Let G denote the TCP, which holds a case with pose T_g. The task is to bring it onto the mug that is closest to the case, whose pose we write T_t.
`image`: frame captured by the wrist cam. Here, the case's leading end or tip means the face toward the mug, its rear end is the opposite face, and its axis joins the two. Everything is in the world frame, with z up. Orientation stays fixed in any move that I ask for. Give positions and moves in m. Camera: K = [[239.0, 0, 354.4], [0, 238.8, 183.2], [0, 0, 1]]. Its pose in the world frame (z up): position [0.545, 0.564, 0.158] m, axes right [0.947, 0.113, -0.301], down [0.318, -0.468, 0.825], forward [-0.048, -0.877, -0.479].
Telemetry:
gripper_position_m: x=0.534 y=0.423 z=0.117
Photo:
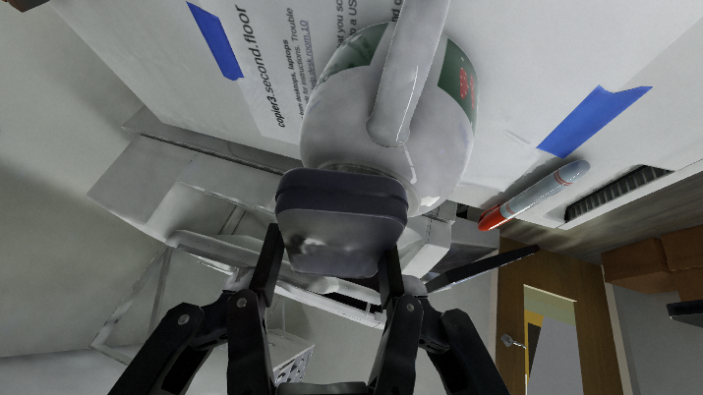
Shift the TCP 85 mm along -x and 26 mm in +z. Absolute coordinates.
x=0.449 y=0.423 z=0.143
